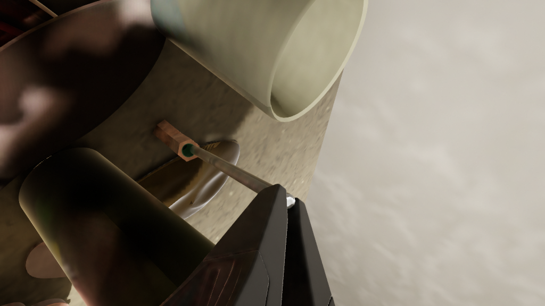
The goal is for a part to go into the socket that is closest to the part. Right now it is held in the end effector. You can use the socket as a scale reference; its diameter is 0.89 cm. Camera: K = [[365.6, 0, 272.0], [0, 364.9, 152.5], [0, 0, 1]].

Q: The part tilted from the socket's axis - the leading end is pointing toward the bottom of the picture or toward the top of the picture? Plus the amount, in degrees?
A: 1° down
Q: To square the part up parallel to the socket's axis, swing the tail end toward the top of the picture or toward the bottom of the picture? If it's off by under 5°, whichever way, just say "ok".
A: ok
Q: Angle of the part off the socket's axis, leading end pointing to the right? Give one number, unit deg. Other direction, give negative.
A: -1
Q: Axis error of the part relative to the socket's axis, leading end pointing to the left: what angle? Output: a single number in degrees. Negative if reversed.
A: 1
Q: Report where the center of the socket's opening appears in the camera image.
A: [188, 150]
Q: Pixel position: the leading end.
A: [194, 149]
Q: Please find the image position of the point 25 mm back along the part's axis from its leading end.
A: [204, 155]
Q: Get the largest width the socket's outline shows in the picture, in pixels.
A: 13
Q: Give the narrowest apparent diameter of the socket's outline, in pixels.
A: 12
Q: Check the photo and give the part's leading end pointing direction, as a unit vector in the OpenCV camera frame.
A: [-0.44, -0.15, 0.89]
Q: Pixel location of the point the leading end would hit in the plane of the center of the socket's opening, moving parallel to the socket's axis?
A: [194, 149]
